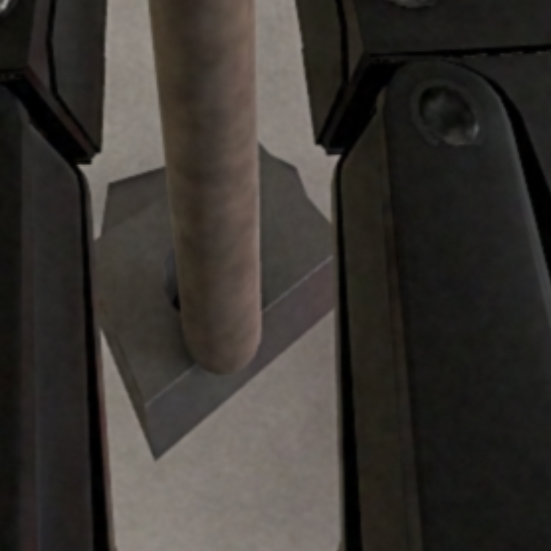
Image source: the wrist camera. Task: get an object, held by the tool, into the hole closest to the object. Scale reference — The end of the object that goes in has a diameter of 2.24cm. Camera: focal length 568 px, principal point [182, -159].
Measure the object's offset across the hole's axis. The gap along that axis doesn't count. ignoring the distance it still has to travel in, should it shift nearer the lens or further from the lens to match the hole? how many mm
further from the lens, 15.0 mm
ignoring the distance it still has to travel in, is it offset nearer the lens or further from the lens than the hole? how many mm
nearer the lens, 15.0 mm
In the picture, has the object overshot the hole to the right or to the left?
It has overshot to the right.
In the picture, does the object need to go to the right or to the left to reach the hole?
It needs to go to the left.
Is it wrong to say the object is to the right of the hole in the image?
No
